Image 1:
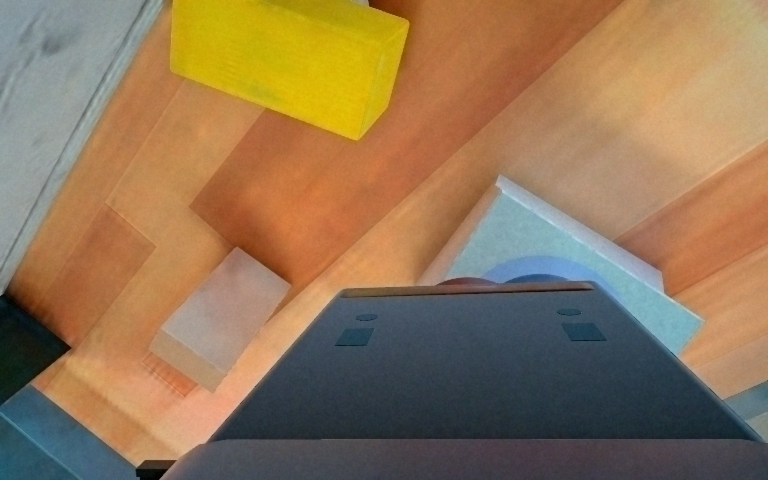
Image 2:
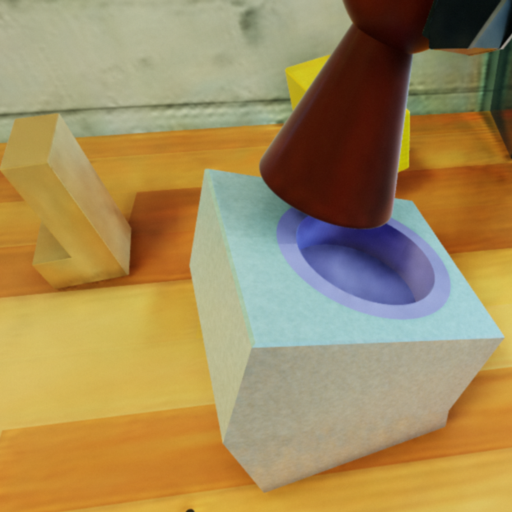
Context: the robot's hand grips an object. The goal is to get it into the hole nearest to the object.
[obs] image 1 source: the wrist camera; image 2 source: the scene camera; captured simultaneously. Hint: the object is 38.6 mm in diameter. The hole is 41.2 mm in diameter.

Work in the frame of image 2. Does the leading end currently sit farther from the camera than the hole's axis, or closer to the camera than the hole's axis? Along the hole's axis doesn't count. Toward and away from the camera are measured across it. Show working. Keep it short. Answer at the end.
Image 2: leading end at [327, 190], hole at [368, 253]
Image 1: leading end at [469, 346], hole at [539, 345]
Let g be the gap along the axis, d the offset away from image 2's camera, and s the offset to the right in image 2
s ≈ -17.1 mm
In image 2 it looks 11.5 mm out along the axis: 0.85 g + 0.53 d + 0.04 s = 11.5
In image 1 it looks -6.4 mm out along the axis: 0.3 g - 0.95 d - 0.06 s = -6.4
Solving: g = 7.9 mm, d = 10.3 mm
=> farther
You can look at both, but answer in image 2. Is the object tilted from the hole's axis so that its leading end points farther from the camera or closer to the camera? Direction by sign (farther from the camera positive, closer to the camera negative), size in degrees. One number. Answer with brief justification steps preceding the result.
Leading end at [327, 190]
30 mm back along its center line: [365, 85]
If it were straight, that would be at [363, 86]
The difference has a component of 1.5 px farther from the camera
At about 1.18 px/mm, that's 1.5 / 1.18 = 1.3 mm
Its tail end leans asin(1.3 / 30) = 2° that way, so its leading end points closer to the camera
=> -2
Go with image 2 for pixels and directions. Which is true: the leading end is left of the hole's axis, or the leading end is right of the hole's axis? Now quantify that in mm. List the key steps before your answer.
Leading end at [327, 190], hole at [368, 253]
Gap along the axis ≈ 7.9 mm
Pushed straight in, it lands at [319, 213]
Its miss has a component of 60.3 px left
Scale that way ≈ 3.54 px/mm
Offset = 60.3 / 3.54 = 17.0 mm
=> 17.0 mm left
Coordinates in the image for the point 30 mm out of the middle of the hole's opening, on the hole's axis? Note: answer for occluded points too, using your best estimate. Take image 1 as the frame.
[554, 381]
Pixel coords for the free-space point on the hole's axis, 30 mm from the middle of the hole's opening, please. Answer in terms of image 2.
[410, 159]
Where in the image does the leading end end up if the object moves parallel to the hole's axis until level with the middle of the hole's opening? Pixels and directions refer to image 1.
[468, 338]
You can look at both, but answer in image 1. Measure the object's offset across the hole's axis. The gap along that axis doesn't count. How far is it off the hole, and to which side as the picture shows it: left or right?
19.0 mm to the left
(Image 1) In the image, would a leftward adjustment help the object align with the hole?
No
